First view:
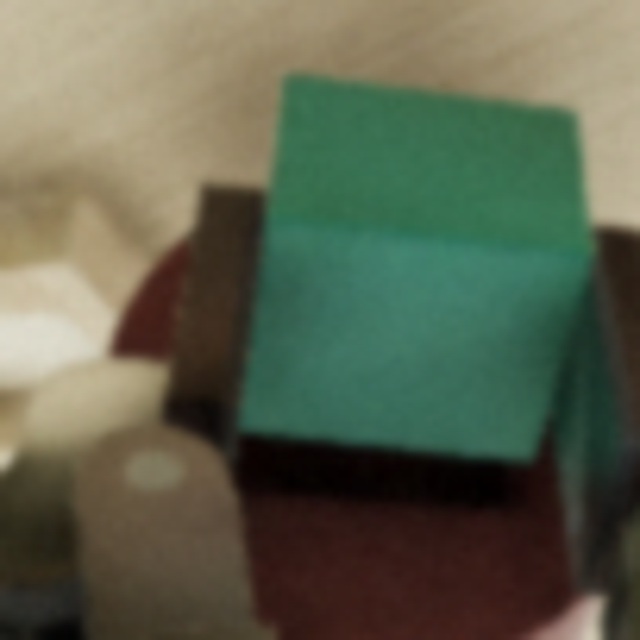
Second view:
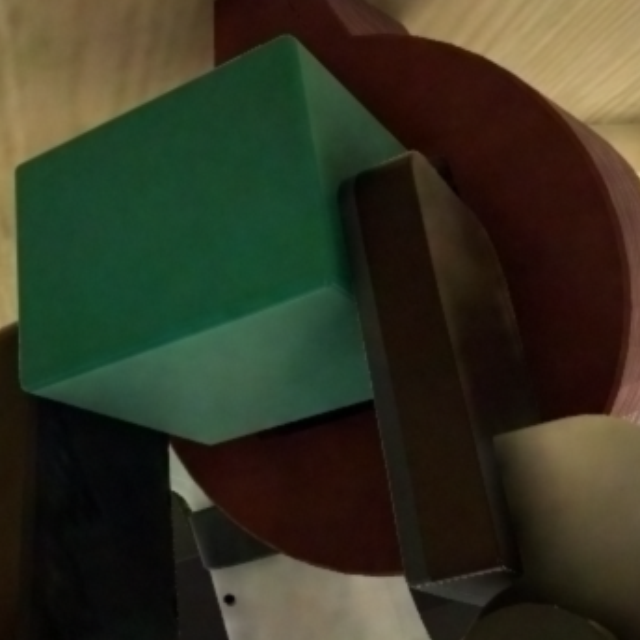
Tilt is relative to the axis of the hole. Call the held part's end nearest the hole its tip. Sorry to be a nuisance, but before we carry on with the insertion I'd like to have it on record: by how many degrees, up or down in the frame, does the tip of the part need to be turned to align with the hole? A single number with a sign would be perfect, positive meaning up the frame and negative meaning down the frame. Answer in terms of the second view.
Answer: +15.7°
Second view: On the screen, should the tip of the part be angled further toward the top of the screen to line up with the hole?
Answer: Yes
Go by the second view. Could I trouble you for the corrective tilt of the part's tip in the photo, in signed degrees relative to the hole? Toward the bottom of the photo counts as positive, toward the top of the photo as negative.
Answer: -15.7°
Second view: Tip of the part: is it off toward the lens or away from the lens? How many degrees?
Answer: Toward the lens, 2.3°
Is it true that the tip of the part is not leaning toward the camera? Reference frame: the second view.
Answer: No
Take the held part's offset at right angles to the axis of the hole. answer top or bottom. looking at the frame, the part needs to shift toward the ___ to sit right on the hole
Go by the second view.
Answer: top
